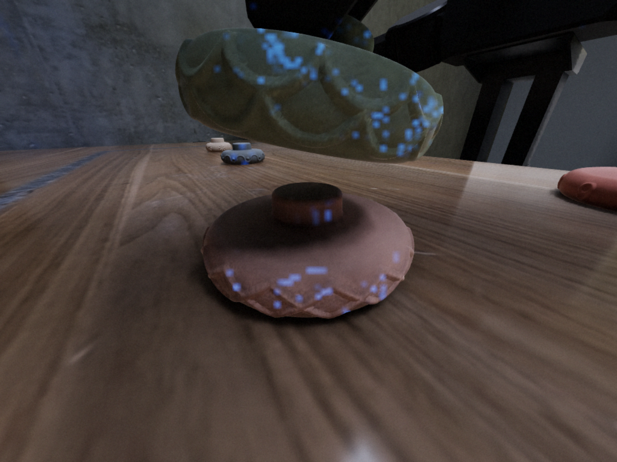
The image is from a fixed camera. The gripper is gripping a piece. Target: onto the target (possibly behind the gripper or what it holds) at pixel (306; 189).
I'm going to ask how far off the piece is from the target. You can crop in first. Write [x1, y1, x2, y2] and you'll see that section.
[140, 0, 480, 340]
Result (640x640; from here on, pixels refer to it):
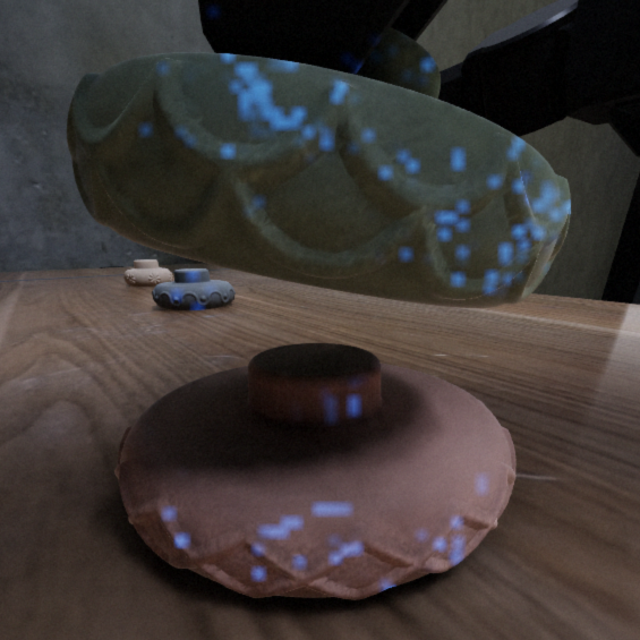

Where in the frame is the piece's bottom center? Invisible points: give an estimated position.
[315, 267]

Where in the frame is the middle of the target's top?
[314, 357]

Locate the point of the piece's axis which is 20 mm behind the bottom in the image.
[339, 117]

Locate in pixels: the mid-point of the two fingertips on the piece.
[278, 116]

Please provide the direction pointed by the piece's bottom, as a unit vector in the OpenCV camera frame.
[-0.17, 0.88, 0.45]

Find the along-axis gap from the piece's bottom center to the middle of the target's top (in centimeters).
1.6 cm

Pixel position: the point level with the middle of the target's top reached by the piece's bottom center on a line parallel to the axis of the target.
[316, 362]

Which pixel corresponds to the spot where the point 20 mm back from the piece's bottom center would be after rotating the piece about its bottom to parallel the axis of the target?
[312, 114]

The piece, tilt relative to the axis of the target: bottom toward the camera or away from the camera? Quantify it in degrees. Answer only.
0 deg

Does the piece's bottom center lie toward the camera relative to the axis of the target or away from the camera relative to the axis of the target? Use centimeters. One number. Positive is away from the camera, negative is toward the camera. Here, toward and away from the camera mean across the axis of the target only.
-0.4
